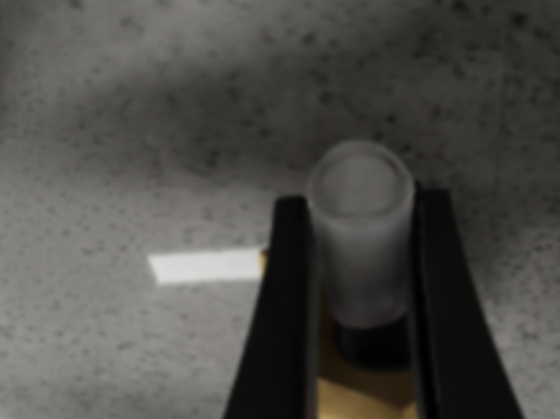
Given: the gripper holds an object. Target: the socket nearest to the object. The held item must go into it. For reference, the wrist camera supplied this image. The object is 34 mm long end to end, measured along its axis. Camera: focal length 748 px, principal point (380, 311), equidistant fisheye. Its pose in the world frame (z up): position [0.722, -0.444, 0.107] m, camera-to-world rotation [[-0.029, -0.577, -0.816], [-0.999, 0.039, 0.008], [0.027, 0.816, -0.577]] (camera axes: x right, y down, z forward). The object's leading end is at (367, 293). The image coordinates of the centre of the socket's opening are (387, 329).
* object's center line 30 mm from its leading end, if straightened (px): (376, 176)
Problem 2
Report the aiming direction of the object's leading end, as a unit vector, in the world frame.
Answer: [-0.99, 0.00, -0.12]
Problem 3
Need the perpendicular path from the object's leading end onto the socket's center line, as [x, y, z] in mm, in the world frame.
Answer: [-0.4, -4.0, 2.5]
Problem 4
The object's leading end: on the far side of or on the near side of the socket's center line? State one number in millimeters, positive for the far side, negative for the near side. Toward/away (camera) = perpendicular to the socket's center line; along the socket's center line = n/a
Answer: 2.1
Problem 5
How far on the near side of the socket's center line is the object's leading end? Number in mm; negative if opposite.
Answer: -2.1
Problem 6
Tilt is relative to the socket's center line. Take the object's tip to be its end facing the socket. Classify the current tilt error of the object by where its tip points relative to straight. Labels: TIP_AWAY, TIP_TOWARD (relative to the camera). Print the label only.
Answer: TIP_AWAY
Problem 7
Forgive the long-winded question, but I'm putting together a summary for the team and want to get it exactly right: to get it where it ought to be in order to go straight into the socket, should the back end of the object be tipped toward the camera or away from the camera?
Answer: Away
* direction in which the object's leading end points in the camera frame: [0.02, 0.47, 0.88]
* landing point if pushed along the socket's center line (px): (366, 318)
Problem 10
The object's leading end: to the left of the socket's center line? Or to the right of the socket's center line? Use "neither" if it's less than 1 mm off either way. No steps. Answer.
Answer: left
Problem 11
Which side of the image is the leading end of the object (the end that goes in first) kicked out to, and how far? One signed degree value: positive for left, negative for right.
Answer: -4°
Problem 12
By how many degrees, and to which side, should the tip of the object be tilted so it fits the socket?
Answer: 4° to the left
